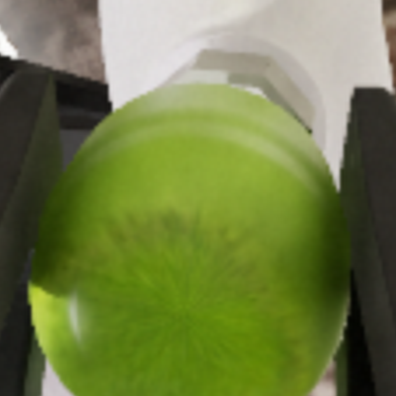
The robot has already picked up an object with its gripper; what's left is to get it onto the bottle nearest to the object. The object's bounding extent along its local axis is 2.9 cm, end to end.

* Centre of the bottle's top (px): [220, 158]
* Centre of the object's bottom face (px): [200, 219]
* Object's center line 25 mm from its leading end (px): [187, 300]
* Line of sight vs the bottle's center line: 16°
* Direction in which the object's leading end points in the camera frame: [0.04, -0.18, 0.98]
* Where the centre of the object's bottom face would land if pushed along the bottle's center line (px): [223, 156]
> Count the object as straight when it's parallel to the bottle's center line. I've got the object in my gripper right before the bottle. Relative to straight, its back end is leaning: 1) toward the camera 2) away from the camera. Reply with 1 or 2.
1
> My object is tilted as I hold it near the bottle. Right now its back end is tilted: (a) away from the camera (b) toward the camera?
b
